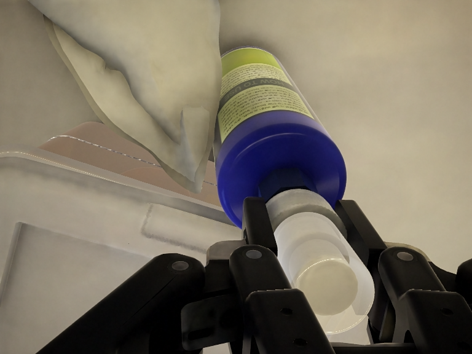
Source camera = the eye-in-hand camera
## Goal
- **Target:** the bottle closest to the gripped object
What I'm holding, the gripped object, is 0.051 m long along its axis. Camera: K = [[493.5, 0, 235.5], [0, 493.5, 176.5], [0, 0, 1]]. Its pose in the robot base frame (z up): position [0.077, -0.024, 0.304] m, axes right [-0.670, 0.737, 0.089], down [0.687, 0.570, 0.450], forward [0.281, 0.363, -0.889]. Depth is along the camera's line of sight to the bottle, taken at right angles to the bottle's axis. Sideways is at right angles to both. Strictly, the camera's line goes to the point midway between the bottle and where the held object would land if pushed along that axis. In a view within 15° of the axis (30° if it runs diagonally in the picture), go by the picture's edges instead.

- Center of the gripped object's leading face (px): (296, 227)
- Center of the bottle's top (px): (292, 212)
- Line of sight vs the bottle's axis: 33°
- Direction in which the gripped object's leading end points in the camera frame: [-0.06, -0.24, 0.97]
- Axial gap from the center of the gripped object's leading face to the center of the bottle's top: 4.8 mm
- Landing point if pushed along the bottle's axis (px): (293, 220)
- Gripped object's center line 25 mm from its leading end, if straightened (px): (312, 272)
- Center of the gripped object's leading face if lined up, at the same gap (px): (295, 219)
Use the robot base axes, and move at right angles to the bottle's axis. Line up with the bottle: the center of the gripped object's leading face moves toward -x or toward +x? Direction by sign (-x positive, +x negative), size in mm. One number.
2.1
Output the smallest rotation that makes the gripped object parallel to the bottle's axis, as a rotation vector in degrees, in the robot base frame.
[-10, 9, 0]
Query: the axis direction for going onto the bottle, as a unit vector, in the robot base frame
[0.00, 0.00, -1.00]
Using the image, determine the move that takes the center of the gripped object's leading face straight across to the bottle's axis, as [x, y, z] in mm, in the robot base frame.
[-2.1, -2.5, 0.0]
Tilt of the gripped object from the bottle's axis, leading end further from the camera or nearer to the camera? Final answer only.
Further
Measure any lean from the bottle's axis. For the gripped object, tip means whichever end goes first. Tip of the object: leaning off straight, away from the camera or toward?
Away
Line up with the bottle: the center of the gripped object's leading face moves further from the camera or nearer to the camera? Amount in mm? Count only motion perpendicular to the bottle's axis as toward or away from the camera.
Nearer, 3.2 mm
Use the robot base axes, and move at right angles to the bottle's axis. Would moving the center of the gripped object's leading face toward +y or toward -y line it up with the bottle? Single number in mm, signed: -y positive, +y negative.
2.5
